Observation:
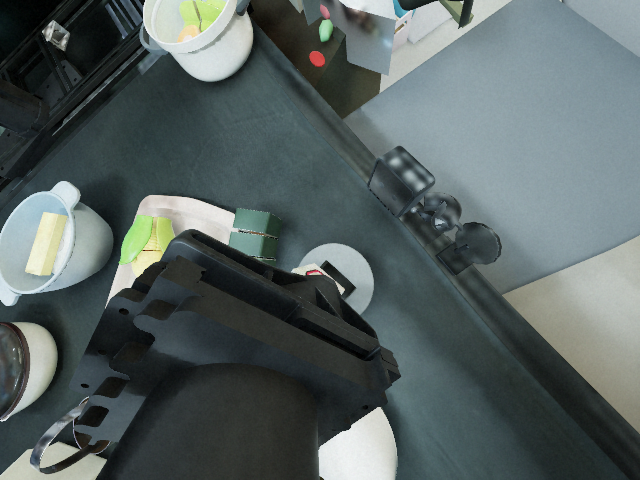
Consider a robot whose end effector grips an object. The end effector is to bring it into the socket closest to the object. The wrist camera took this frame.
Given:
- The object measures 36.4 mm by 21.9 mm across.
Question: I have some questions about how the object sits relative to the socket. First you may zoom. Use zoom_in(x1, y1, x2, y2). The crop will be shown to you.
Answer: zoom_in(250, 230, 370, 350)
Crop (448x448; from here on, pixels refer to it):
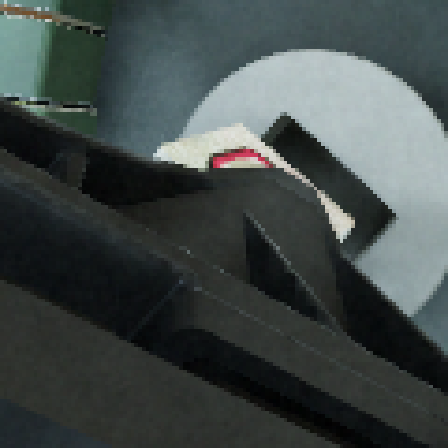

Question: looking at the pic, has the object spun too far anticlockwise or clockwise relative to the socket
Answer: anticlockwise

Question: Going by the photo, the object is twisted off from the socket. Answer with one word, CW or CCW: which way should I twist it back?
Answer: CW

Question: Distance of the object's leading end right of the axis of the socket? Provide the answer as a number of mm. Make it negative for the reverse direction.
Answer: -7.9

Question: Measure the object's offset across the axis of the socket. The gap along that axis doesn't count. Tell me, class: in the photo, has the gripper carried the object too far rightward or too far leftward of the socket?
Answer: It has carried it too far leftward.

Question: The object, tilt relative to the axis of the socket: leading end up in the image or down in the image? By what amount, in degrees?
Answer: Unclear from this view: somewhere between 39° up and 1° up. I'd look again from closer, or from another side.

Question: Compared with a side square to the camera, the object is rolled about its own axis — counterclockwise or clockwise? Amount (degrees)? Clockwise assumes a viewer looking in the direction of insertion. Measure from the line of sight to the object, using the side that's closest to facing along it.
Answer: counterclockwise, 25°

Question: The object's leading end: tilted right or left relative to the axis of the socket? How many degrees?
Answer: Can't tell exactly from this view: somewhere between 5° right and 44° right. A closer look or another angle would help.

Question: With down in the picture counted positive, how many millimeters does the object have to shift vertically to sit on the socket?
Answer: -1.6 mm

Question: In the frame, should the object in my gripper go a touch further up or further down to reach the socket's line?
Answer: up
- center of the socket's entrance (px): x=309, y=196
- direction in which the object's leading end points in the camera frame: [0.43, -0.02, 0.90]
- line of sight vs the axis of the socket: 9°

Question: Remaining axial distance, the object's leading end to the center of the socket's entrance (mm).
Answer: Unclear from nearly end-on: roughly 0 to 18 mm. A side view would help.
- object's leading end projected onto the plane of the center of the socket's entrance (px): x=278, y=202
